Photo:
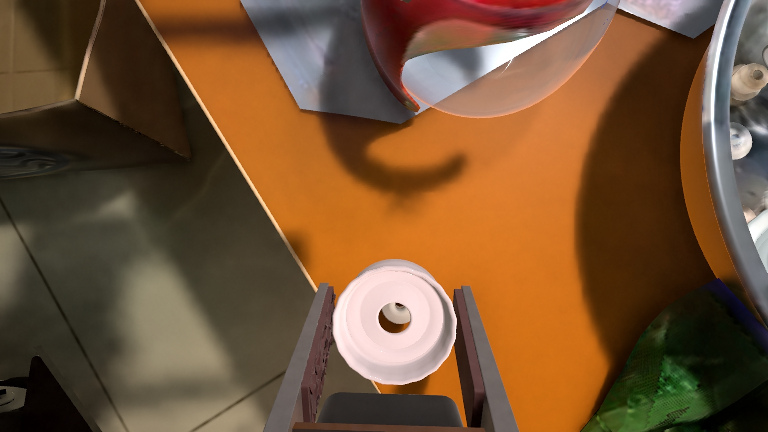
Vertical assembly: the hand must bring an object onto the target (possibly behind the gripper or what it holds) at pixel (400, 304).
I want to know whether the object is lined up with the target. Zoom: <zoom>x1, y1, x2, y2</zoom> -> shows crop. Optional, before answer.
<zoom>290, 210, 470, 390</zoom>
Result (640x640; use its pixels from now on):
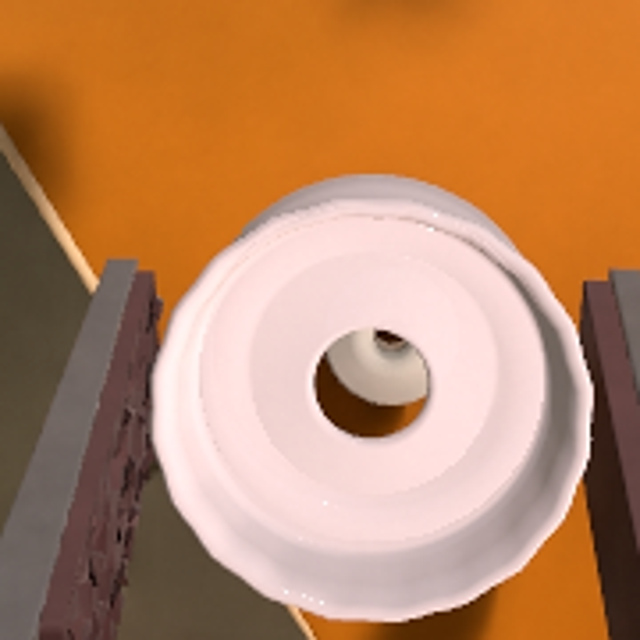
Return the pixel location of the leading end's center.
[372, 342]
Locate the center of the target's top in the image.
[391, 335]
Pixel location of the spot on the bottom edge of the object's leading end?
[373, 505]
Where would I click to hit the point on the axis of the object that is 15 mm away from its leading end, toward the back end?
[370, 387]
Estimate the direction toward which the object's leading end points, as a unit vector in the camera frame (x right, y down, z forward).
[0.04, -0.14, 0.99]
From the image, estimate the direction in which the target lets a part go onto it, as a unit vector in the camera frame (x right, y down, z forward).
[0.04, 0.08, 1.00]
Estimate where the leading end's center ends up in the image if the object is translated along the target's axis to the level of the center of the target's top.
[373, 336]
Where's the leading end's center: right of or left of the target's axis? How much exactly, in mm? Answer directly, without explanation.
2.3 mm left
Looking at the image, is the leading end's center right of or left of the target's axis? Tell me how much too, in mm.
2.3 mm left
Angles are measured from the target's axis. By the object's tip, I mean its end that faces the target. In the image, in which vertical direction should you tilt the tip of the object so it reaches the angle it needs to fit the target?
Down
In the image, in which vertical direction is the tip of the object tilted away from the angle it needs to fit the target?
Up
